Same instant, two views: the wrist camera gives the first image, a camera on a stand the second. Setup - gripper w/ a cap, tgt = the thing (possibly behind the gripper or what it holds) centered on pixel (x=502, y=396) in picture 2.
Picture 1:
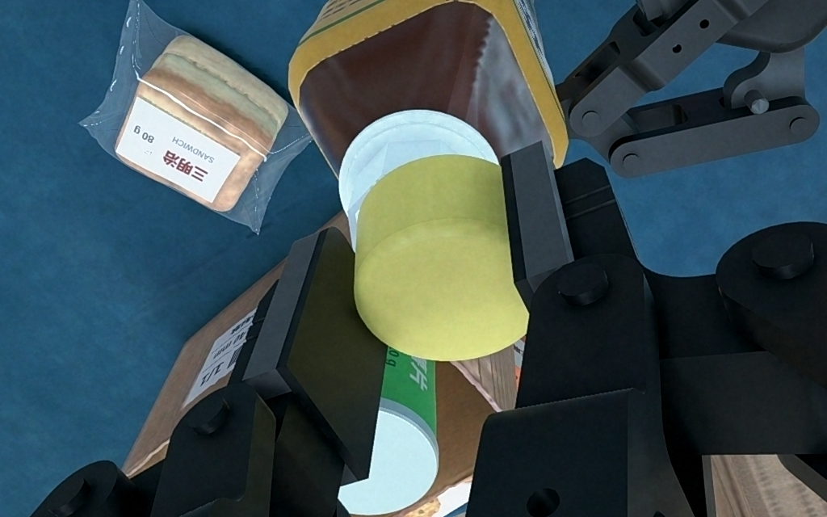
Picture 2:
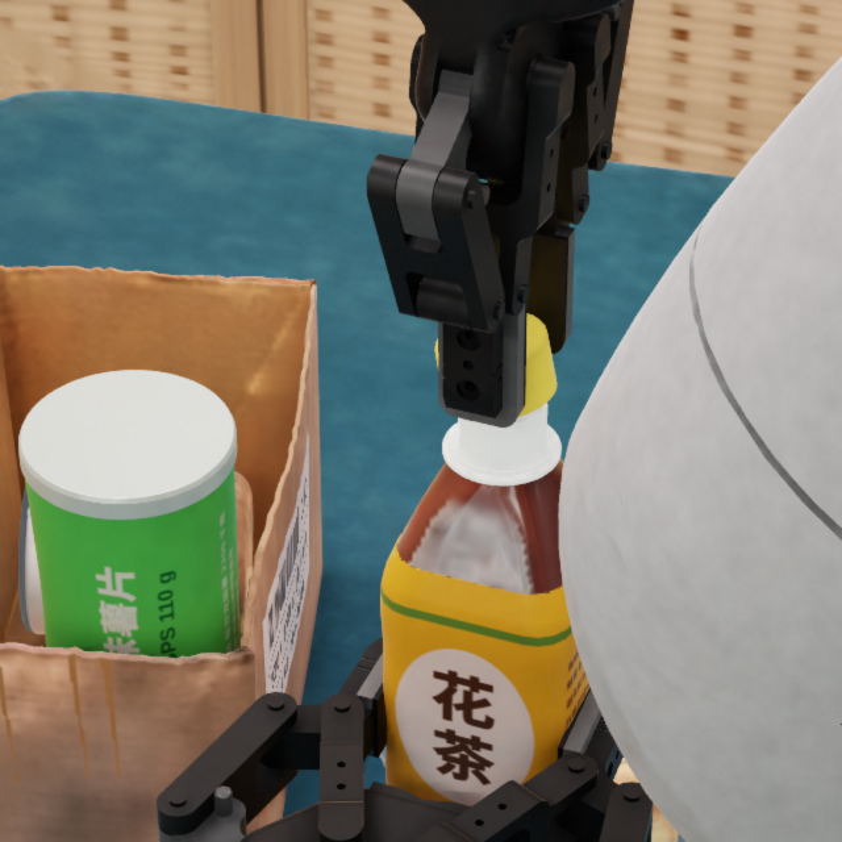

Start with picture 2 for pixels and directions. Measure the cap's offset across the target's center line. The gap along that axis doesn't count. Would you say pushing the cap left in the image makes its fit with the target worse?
Yes

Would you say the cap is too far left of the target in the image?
Yes

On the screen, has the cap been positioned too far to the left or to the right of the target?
It has been positioned too far to the left.

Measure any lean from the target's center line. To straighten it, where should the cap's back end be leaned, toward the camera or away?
It should be leaned toward the camera.

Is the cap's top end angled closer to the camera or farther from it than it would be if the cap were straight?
It's angled farther from the camera.

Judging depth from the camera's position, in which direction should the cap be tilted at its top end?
Toward the camera's position

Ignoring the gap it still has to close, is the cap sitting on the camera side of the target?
Yes

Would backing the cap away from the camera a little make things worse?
No

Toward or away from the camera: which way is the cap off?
Toward the camera

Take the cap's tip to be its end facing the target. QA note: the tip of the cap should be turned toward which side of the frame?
Left

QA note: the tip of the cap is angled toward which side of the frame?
Right
